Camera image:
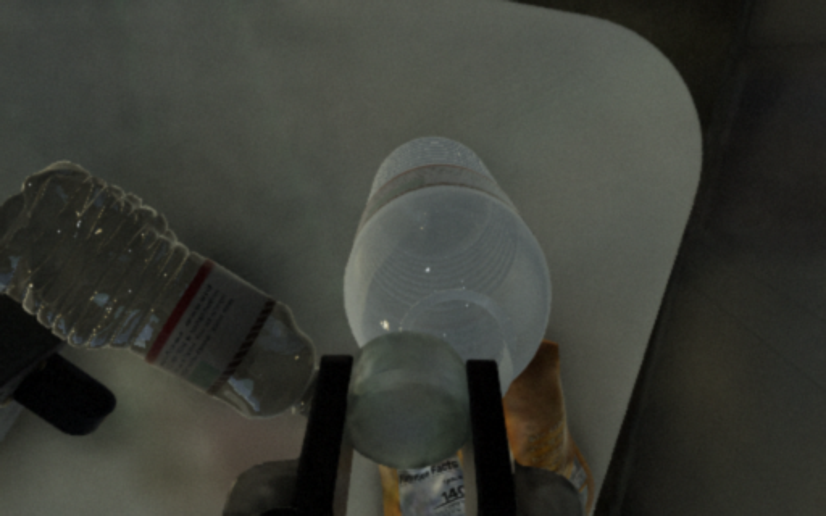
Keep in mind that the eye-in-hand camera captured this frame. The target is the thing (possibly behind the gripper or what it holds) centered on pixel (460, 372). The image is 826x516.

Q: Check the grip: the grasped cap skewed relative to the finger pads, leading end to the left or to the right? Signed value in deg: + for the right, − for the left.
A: -1
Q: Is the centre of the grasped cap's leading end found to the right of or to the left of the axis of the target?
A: left
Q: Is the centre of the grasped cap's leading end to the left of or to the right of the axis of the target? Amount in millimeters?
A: 12.0 mm left
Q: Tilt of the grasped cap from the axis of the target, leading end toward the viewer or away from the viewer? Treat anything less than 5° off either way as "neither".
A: toward
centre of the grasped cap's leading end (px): [407, 381]
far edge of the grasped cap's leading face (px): [411, 427]
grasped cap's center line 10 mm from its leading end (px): [407, 412]
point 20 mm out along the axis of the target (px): [467, 423]
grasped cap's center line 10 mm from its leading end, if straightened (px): [406, 405]
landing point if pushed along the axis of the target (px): [407, 373]
